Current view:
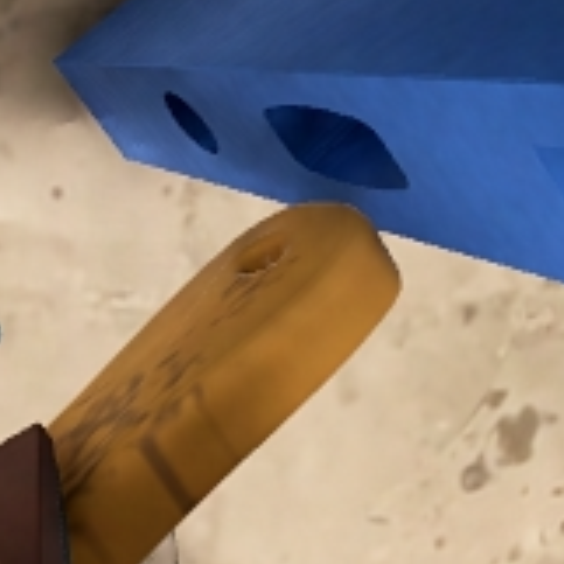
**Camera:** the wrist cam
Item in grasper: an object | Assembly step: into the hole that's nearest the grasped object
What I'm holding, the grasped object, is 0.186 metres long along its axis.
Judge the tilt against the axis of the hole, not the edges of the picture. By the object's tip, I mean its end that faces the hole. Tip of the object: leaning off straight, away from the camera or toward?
Away
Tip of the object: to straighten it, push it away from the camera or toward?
Toward
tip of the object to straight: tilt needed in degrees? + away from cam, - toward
-16°
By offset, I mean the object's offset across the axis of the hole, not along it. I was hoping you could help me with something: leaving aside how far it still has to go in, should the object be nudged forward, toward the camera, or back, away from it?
forward
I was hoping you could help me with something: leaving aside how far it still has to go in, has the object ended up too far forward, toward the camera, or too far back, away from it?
back
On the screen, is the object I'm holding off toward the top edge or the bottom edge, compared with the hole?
bottom
